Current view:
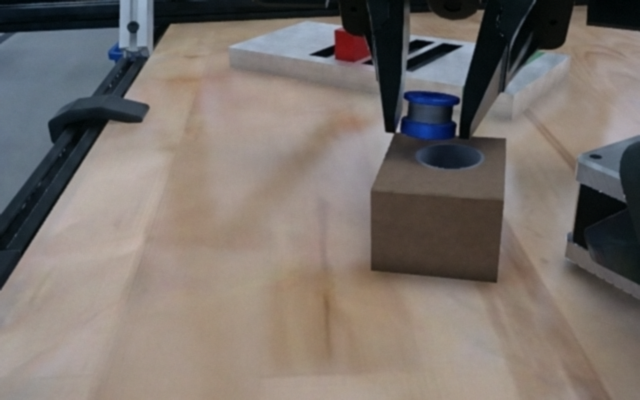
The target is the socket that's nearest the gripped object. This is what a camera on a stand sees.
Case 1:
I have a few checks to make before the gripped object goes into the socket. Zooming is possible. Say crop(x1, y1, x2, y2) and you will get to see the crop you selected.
crop(340, 30, 500, 190)
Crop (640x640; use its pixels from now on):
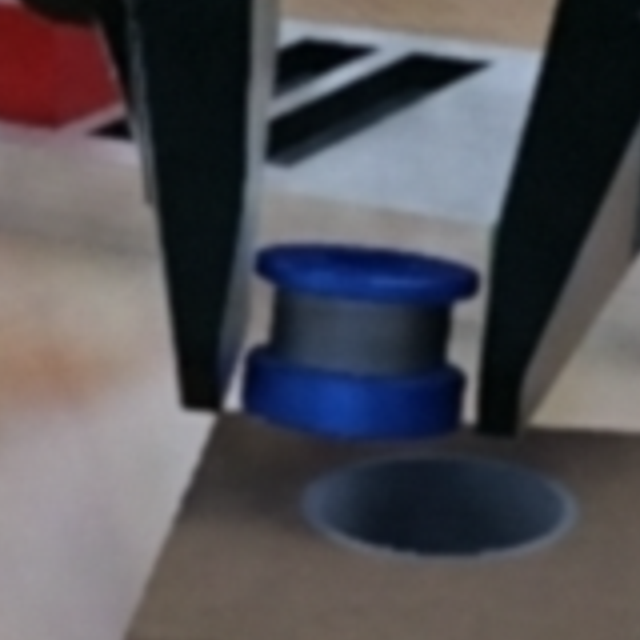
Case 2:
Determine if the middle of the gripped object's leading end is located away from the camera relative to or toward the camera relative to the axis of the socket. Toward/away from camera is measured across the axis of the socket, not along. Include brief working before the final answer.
Lower end at [349, 416], socket at [438, 504]
Gap along the axis ≈ 7.4 mm
Pushed straight in, it lands at [346, 491]
Its miss has a component of 10.5 px away from the camera
Scale that way ≈ 4.3 px/mm
Offset = 10.5 / 4.3 = 2.4 mm
Answer: away
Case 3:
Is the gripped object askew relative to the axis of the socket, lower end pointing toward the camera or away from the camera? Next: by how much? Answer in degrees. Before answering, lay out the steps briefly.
If it were straight, the gripped object would be seen about 69° from end-on
It's seen about 79° from end-on
Its tail end leans 79 - 69 = 10° away from the camera, so its lower end points toward the camera
Answer: toward, 10°
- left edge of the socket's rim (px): [313, 501]
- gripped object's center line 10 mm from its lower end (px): [362, 306]
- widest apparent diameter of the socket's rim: 252 px
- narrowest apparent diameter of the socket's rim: 97 px
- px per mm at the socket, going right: 11.3
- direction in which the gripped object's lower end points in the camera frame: [-0.08, 0.95, 0.29]
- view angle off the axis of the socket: 67°
